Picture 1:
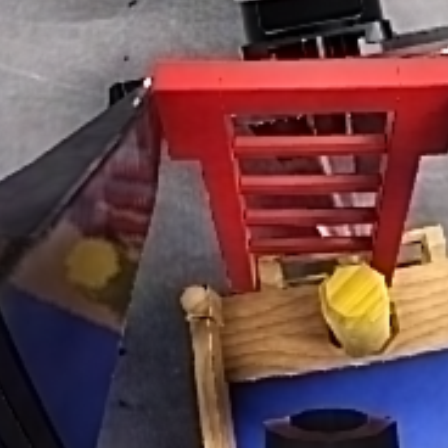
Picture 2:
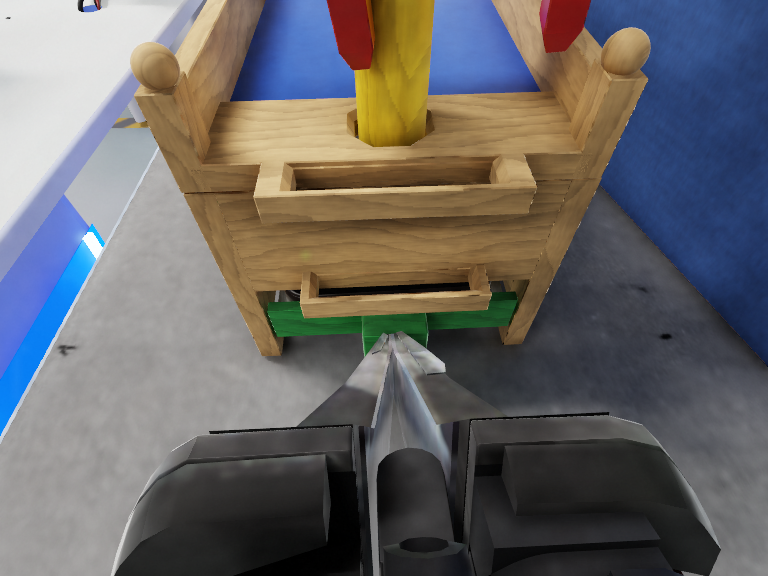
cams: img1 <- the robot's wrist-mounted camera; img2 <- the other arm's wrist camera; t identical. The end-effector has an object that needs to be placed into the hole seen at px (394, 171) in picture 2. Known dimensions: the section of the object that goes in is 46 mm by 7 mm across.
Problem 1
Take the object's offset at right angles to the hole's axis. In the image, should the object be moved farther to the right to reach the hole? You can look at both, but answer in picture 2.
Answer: No

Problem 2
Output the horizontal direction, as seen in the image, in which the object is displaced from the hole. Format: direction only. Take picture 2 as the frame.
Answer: right

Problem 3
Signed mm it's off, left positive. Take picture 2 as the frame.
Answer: -11.4 mm

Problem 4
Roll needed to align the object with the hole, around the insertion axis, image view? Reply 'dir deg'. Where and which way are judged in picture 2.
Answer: ccw 6

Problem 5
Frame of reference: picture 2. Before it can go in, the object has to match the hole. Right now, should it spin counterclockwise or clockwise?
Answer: counterclockwise

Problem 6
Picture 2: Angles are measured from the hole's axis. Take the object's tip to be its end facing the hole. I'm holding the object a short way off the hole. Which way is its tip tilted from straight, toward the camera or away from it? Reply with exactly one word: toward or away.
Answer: away

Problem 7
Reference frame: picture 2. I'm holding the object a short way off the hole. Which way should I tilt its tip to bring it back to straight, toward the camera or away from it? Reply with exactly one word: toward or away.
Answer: toward

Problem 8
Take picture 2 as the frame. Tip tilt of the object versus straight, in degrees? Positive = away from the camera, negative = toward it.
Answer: +10°

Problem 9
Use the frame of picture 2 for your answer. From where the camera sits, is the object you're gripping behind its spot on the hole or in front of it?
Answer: Behind

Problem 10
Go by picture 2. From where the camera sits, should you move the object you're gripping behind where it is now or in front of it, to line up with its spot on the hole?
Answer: In front

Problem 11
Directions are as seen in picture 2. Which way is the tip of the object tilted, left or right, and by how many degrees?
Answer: Right, 6 degrees

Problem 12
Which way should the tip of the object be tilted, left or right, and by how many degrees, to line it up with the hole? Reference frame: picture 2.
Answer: Left, 6 degrees

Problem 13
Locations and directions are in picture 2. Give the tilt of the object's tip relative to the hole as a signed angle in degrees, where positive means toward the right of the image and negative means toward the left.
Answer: +6°
